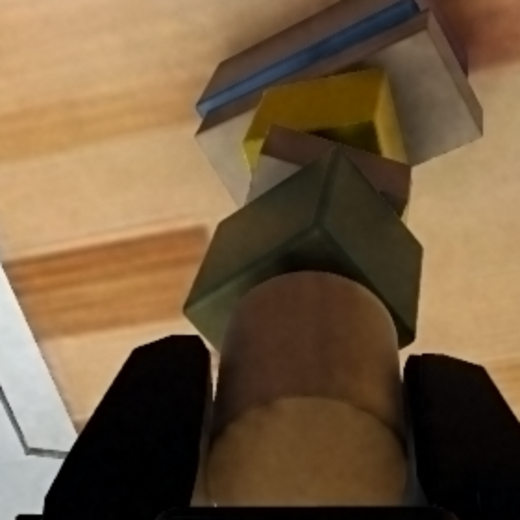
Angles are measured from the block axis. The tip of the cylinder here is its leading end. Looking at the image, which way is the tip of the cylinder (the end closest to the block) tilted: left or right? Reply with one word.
left

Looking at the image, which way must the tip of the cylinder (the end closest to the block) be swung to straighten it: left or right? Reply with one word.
right

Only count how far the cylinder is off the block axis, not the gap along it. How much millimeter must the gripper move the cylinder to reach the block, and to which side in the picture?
2.7 mm to the left

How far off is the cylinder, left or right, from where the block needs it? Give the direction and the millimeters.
2.7 mm right

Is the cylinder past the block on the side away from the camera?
No

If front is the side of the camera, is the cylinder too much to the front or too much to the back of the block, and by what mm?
Too much to the front, 2.7 mm.

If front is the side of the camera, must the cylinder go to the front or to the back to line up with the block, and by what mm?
To the back, 2.7 mm.
